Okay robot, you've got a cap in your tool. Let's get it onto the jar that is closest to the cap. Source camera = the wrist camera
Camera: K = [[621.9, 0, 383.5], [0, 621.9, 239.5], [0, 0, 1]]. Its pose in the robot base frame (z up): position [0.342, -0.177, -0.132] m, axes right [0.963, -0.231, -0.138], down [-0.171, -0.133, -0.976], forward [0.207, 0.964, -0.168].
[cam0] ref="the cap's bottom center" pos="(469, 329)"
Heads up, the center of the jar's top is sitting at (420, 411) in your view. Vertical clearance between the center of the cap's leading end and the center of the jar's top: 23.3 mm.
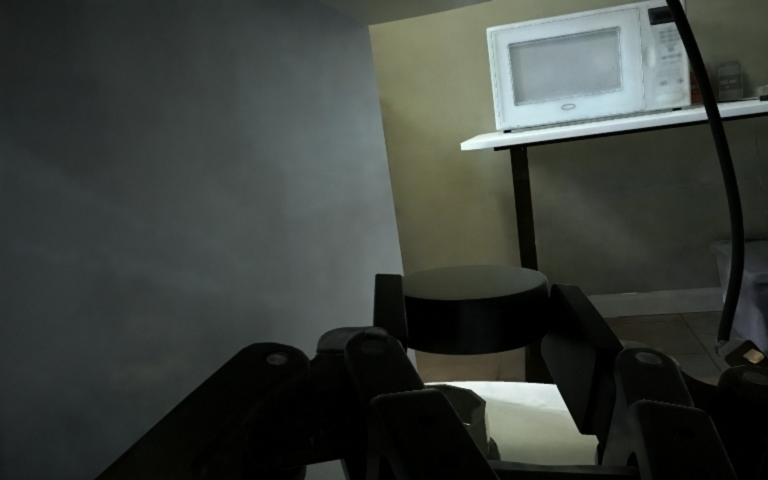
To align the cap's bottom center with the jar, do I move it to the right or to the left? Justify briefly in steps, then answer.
Bottom at (469, 329), jar at (420, 411)
Gap along the axis ≈ 23.3 mm
Pushed straight on, it lands at (478, 406)
Its miss has a component of 57.8 px to the right
Scale that way ≈ 3.45 px/mm
Offset = 57.8 / 3.45 = 16.8 mm
So: left

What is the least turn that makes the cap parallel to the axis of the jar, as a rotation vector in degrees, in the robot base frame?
[0, -3, 0]

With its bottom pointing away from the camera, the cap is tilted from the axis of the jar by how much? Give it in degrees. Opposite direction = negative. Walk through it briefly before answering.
If it were straight, the cap would be seen about 71° from end-on
It's seen about 73° from end-on
Its tail end leans 73 - 71 = 2° further from the camera, so its bottom points nearer to the camera
So: -2

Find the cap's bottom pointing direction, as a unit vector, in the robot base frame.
[-0.06, 0.00, -1.00]

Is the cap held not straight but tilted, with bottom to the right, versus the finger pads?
yes

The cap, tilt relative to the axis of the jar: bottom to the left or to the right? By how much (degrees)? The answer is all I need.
left, 3°

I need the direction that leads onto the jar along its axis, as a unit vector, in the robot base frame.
[0.00, 0.00, -1.00]

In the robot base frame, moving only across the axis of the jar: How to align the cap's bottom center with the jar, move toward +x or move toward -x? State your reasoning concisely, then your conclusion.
Move to the right ≈ -16.7 mm, along [0.96, -0.28, 0.00]
Move further from the camera ≈ 0.8 mm, along [0.28, 0.96, 0.00]
x: -16.7 × 0.96 + 0.8 × 0.28 = -15.8 mm
So: -x

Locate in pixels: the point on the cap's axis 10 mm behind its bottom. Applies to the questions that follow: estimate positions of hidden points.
(466, 295)

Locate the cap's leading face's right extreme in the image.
(548, 324)

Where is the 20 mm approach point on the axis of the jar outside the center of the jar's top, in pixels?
(411, 346)

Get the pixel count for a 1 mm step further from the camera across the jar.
1.5

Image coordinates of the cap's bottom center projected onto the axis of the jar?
(410, 335)
